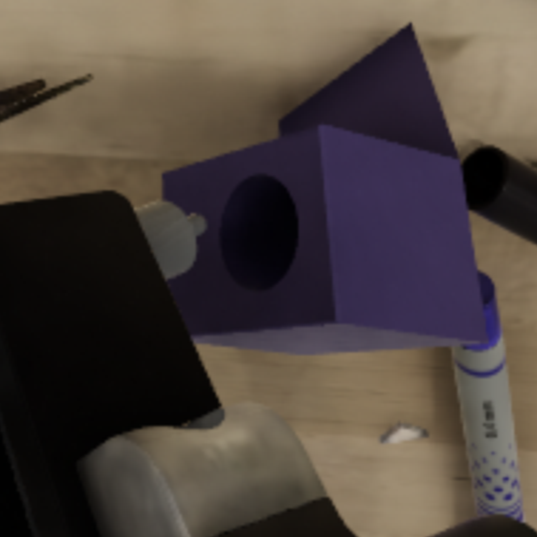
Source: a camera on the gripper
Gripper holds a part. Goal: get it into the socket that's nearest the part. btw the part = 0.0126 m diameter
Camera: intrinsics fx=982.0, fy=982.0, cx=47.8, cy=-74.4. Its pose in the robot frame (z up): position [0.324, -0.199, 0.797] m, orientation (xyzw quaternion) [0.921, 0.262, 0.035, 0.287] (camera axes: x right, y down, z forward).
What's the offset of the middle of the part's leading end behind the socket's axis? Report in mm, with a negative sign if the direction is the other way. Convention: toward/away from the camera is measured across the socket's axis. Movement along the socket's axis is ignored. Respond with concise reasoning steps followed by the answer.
Leading end at [202, 222], socket at [257, 231]
Gap along the axis ≈ 8.7 mm
Pushed straight in, it lands at [251, 231]
Its miss has a component of 6.2 px away from the viewer
Scale that way ≈ 4.95 px/mm
Offset = 6.2 / 4.95 = 1.3 mm
So: 1.3
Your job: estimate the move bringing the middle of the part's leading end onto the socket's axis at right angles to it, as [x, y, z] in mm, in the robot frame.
[0.2, 1.0, 0.7]
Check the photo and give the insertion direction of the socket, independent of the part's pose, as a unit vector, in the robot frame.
[0.96, 0.00, -0.30]
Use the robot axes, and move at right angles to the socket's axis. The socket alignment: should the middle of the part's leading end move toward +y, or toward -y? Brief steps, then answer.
Move toward the bottom of the picture ≈ -0.1 mm, along [0.23, -0.62, 0.75]
Move away from the viewer ≈ -1.3 mm, along [-0.18, -0.79, -0.59]
y: -0.1 × -0.62 + -1.3 × -0.79 = 1.1 mm
So: +y
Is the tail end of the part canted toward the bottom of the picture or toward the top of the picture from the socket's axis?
Down
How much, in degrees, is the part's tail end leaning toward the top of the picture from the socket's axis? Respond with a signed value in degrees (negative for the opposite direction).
-23
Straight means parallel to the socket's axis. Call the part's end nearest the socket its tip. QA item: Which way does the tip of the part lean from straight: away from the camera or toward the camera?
The tip leans 9° away from the camera.
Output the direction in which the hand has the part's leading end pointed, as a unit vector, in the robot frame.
[0.76, 0.12, -0.64]
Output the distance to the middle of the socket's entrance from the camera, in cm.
14.6 cm
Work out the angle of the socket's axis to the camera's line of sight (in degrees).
48
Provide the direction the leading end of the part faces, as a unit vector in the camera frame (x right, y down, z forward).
[0.77, -0.09, 0.64]
